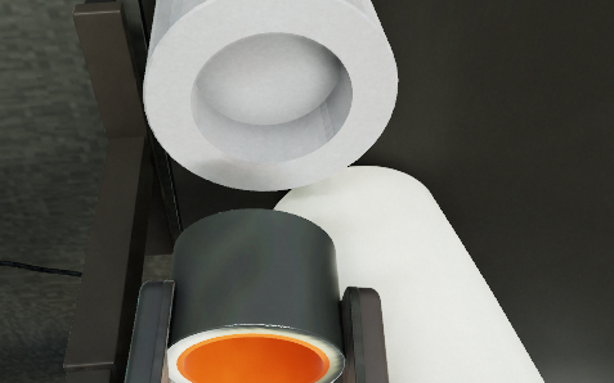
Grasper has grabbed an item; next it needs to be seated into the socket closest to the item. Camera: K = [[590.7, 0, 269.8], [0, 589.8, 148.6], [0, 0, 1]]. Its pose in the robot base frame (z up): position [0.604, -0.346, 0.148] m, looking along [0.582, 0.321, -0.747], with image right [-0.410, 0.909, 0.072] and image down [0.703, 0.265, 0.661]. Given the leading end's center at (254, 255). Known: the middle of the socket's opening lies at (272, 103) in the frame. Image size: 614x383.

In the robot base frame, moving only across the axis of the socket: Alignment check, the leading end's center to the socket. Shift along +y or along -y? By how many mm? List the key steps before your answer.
Move right ≈ 7.0 mm, along [-0.46, 0.89, 0.00]
Move farther from the camera ≈ -23.0 mm, along [0.89, 0.46, 0.00]
y: 7.0 × 0.89 + -23.0 × 0.46 = -4.4 mm
Answer: -y, 4.4 mm
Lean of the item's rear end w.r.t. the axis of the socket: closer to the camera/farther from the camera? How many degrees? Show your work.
If it were straight, the item would be seen about 52° from end-on
It's seen about 58° from end-on
Its rear end leans 58 - 52 = 6° farther from the camera, so its leading end points closer to the camera
Answer: Farther, 6°
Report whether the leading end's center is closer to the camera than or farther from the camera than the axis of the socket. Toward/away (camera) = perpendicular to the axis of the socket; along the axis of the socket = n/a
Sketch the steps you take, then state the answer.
Leading end at (254, 255), socket at (272, 103)
Gap along the axis ≈ 24.9 mm
Pushed straight in, it lands at (249, 177)
Its miss has a component of 71.8 px farther from the camera
Scale that way ≈ 3.13 px/mm
Offset = 71.8 / 3.13 = 22.9 mm
Answer: Farther
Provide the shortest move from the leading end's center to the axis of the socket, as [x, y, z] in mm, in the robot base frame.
[-23.6, -4.4, 0.0]
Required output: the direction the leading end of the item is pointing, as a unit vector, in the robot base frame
[-0.12, 0.02, -0.99]
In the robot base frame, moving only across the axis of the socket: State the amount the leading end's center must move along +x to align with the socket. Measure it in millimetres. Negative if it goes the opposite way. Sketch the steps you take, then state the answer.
Move right ≈ 7.0 mm, along [-0.46, 0.89, 0.00]
Move farther from the camera ≈ -23.0 mm, along [0.89, 0.46, 0.00]
x: 7.0 × -0.46 + -23.0 × 0.89 = -23.7 mm
Answer: -23.7
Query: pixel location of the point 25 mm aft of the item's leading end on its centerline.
(253, 366)
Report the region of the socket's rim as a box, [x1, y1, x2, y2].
[190, 32, 352, 163]
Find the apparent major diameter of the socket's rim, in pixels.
163 px
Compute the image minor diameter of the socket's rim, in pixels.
130 px
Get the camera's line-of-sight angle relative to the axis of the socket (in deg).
37°
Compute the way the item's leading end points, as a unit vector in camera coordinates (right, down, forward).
[-0.01, -0.74, 0.67]
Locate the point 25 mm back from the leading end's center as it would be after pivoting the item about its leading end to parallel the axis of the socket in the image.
(261, 359)
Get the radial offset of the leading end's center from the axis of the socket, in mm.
24.0 mm
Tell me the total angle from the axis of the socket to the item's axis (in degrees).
7°
